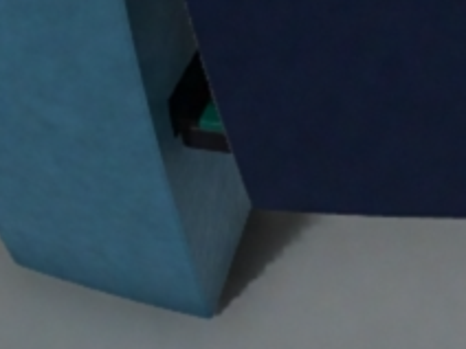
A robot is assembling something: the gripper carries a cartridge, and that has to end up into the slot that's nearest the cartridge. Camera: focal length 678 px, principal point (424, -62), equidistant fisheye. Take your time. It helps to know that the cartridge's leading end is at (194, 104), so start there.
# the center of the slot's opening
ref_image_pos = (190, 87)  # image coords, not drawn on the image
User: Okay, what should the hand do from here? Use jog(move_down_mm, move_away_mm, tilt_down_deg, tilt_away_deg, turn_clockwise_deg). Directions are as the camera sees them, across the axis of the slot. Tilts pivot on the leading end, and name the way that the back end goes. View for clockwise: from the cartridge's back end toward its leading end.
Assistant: jog(-1.9, -1.3, 2, 1, -2)
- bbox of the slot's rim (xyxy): [168, 41, 209, 137]
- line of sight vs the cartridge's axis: 68°
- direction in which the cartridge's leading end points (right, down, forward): [-1.00, -0.06, 0.06]
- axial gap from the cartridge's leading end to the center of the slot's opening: 0.3 mm
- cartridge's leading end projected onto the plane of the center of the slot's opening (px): (191, 104)
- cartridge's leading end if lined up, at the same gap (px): (192, 87)
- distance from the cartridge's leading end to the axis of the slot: 2.3 mm
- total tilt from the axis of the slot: 2°
